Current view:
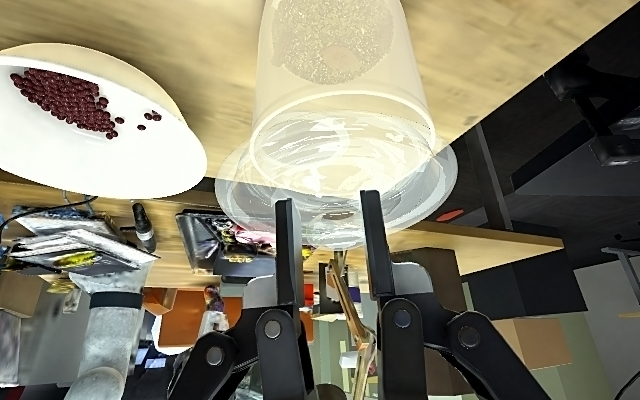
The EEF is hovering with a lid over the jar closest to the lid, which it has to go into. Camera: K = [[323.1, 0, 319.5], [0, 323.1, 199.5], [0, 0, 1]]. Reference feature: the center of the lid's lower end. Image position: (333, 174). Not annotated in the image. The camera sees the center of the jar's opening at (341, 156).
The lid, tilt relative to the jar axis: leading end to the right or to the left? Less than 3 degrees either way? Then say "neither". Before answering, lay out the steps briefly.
Leading end at (333, 174)
30 mm back along its center line: (340, 241)
If it were straight, that would be at (338, 243)
The difference has a component of 2.1 px to the right
At about 2.68 px/mm, that's 2.1 / 2.68 = 0.8 mm
Its rear end leans asin(0.8 / 30) = 2° that way, so its leading end points to the left
Final answer: neither
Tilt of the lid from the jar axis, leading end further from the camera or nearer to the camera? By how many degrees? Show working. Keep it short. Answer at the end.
If it were straight, the lid would be seen about 60° from end-on
It's seen about 57° from end-on
Its rear end leans 60 - 57 = 3° nearer to the camera, so its leading end points further from the camera
Final answer: further, 3 degrees
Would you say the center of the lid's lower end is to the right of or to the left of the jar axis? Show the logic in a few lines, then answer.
Leading end at (333, 174), jar at (341, 156)
Gap along the axis ≈ 19.4 mm
Pushed straight in, it lands at (331, 135)
Its miss has a component of 8.8 px to the left
Scale that way ≈ 2.15 px/mm
Offset = 8.8 / 2.15 = 4.1 mm
Final answer: left
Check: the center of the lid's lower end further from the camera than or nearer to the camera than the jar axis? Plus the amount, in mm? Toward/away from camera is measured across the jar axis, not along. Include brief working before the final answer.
Leading end at (333, 174), jar at (341, 156)
Gap along the axis ≈ 19.4 mm
Pushed straight in, it lands at (331, 135)
Its miss has a component of 21.6 px nearer to the camera
Scale that way ≈ 1.22 px/mm
Offset = 21.6 / 1.22 = 17.7 mm
Final answer: nearer, 17.7 mm
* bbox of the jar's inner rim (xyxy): [253, 94, 430, 194]
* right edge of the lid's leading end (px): (427, 164)
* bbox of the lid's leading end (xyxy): [238, 106, 428, 214]
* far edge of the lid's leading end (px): (337, 214)
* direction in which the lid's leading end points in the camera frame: [-0.06, -0.87, 0.48]
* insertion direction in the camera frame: [-0.04, -0.90, 0.42]
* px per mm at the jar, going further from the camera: 1.1
